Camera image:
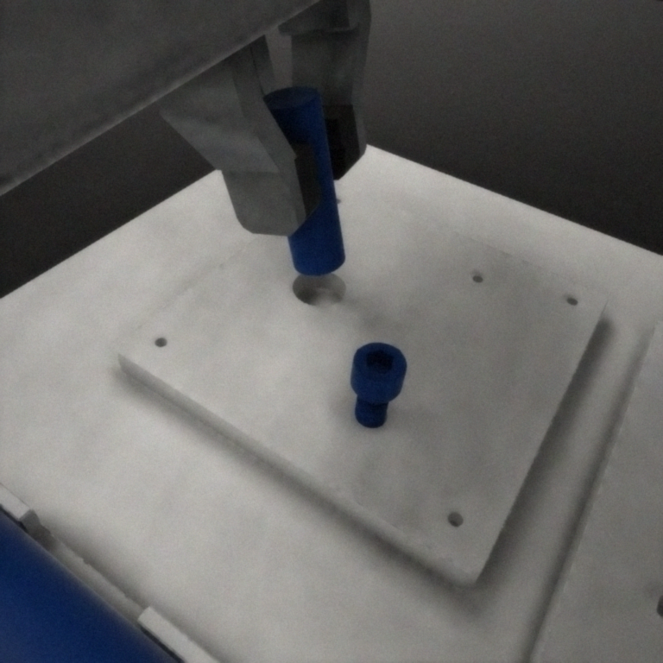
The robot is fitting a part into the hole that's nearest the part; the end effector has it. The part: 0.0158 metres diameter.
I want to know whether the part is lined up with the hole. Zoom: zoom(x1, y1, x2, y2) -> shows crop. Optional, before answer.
zoom(110, 20, 450, 360)
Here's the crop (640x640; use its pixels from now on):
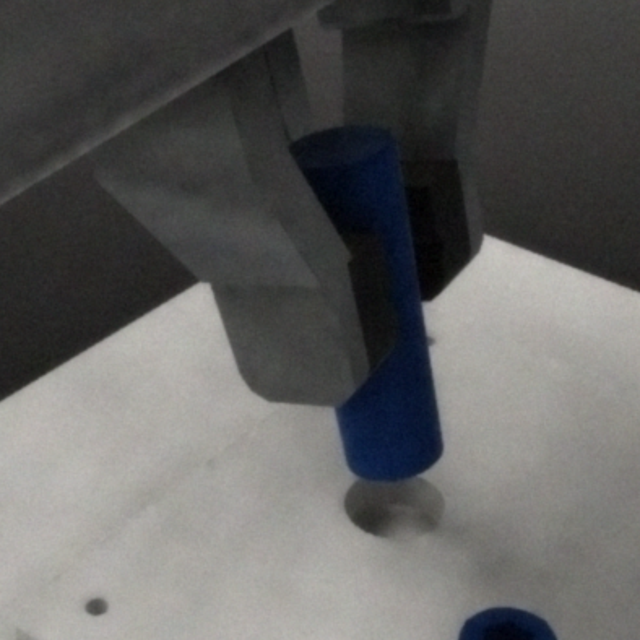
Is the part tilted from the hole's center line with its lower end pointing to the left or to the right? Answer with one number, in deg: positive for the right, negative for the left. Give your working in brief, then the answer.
Lower end at (395, 454)
30 mm back along its center line: (362, 280)
If it were straight, that would be at (406, 288)
The difference has a component of 45.7 px to the left
At about 7.07 px/mm, that's 45.7 / 7.07 = 6.5 mm
Its rear end leans asin(6.5 / 30) = 13° that way, so its lower end points to the right
Answer: 13
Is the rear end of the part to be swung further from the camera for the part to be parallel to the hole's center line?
No
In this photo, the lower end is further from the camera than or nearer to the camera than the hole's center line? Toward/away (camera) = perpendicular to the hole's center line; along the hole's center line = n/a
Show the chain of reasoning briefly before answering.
Lower end at (395, 454), hole at (395, 503)
Gap along the axis ≈ 9.7 mm
Pushed straight in, it lands at (391, 500)
Its miss has a component of 3.3 px further from the camera
Scale that way ≈ 3.98 px/mm
Offset = 3.3 / 3.98 = 0.8 mm
Answer: Further
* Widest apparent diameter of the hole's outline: 100 px
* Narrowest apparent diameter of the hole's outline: 67 px
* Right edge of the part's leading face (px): (444, 449)
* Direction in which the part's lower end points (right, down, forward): [0.14, 0.75, 0.65]
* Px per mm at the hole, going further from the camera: 4.0
